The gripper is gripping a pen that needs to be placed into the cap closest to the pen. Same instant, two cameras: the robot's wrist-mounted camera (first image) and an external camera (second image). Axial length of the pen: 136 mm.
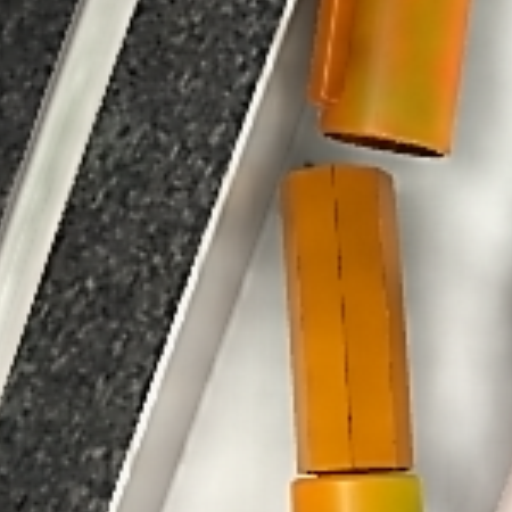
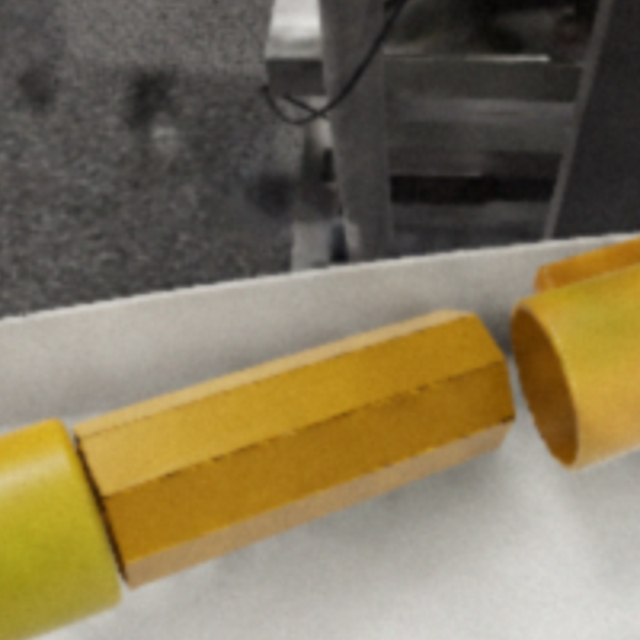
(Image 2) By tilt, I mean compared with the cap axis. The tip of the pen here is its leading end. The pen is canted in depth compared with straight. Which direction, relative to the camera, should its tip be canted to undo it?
Toward the camera
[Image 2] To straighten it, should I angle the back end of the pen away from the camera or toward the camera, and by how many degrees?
Away from the camera, 18 degrees
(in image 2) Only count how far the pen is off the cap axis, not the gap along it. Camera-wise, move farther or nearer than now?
Nearer
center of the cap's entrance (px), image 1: [383, 145]
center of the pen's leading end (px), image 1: [336, 179]
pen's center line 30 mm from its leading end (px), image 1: [352, 424]
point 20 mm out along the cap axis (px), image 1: [356, 306]
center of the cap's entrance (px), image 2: [543, 388]
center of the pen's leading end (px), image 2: [471, 378]
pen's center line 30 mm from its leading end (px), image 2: [162, 485]
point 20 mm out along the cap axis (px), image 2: [329, 459]
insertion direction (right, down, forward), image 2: [0.93, -0.31, 0.21]
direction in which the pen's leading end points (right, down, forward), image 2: [0.82, -0.30, 0.49]
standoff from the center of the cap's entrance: 5 mm
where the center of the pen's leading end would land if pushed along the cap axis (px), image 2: [522, 361]
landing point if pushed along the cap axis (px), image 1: [342, 138]
